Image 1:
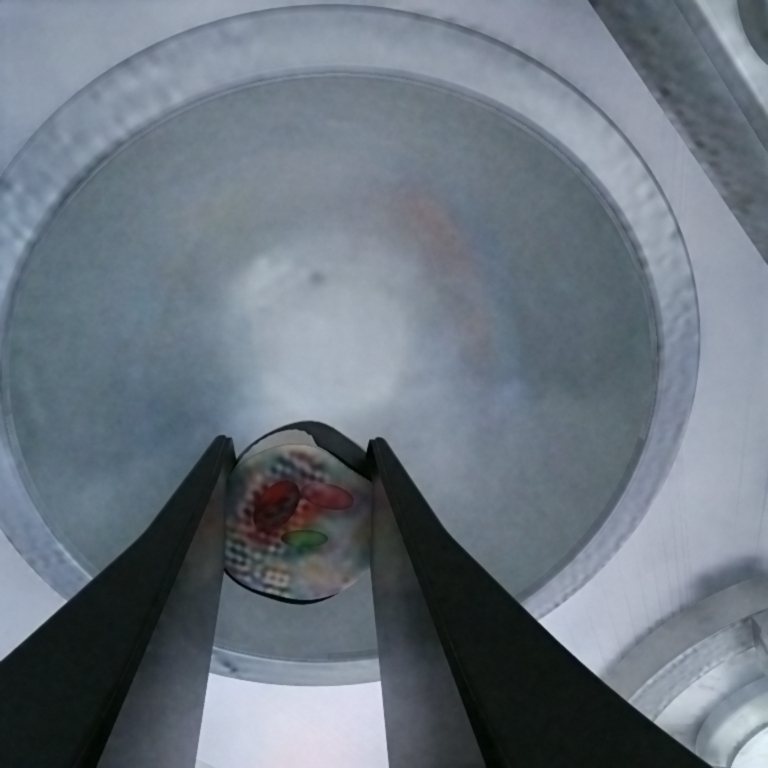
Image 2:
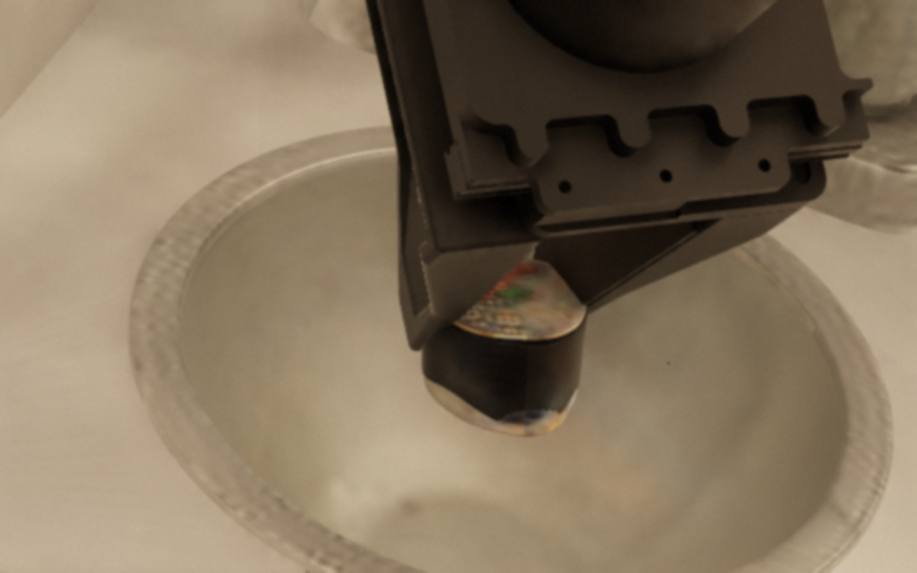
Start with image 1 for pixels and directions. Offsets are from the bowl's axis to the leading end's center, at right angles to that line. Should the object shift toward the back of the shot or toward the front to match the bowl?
Toward the front

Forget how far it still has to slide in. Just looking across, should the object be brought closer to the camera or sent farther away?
closer

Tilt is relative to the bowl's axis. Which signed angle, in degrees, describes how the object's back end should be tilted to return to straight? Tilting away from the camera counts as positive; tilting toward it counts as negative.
+7°

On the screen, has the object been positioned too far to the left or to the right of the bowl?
It has been positioned too far to the left.
